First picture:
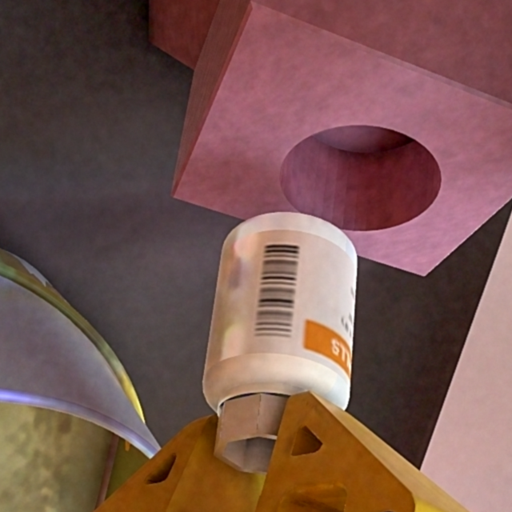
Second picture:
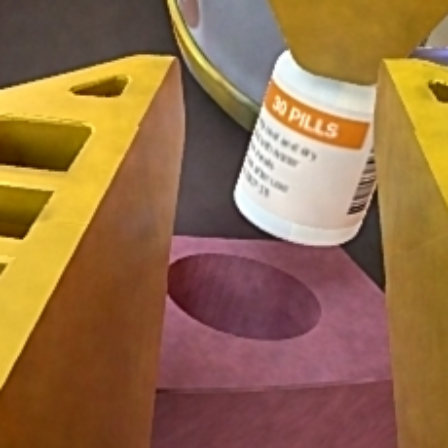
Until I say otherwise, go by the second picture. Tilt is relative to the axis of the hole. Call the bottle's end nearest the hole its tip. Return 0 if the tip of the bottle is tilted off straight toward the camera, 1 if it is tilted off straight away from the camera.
1
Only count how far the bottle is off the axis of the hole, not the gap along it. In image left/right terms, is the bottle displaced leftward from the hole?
No
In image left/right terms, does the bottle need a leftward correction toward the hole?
Yes
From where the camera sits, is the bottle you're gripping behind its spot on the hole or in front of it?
Behind
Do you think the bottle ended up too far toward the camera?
No
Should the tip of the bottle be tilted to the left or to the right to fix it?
The tip should be tilted to the right.
